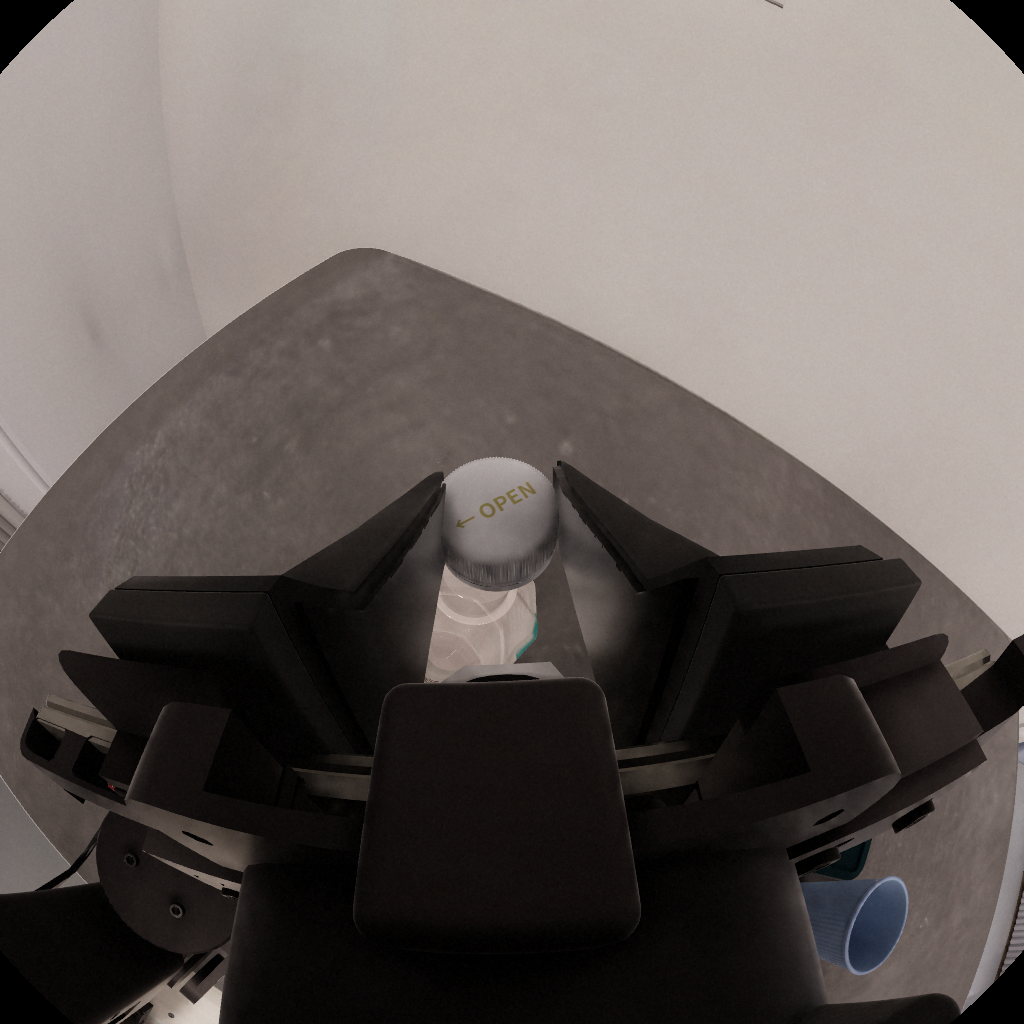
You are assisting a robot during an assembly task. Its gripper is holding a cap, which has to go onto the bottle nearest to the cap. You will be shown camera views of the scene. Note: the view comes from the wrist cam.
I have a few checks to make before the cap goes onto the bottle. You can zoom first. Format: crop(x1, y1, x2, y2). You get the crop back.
crop(420, 450, 670, 700)
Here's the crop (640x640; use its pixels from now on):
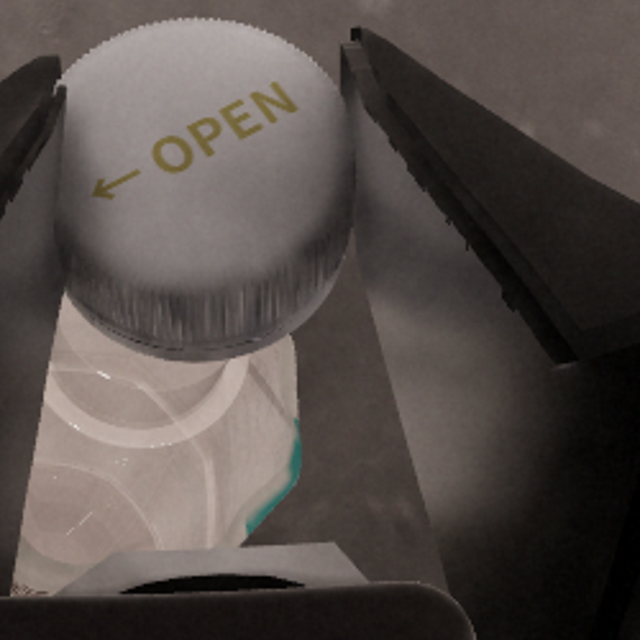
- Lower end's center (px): (198,225)
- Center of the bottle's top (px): (152,297)
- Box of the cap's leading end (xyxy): [49, 102, 348, 364]
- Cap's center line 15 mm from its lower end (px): (190,142)
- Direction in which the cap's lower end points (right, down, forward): [0.02, 0.54, 0.84]
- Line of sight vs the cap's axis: 29.6°
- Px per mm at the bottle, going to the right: 8.0
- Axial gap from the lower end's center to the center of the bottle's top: 31 mm
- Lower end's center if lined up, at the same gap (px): (195,176)
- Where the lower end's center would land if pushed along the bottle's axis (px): (153,339)

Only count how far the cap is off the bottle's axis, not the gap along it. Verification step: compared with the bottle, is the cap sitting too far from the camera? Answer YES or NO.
NO

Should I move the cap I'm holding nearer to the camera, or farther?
I should move it farther.

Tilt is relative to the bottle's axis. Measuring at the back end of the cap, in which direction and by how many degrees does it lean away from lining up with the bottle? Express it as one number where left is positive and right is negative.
+12.7°
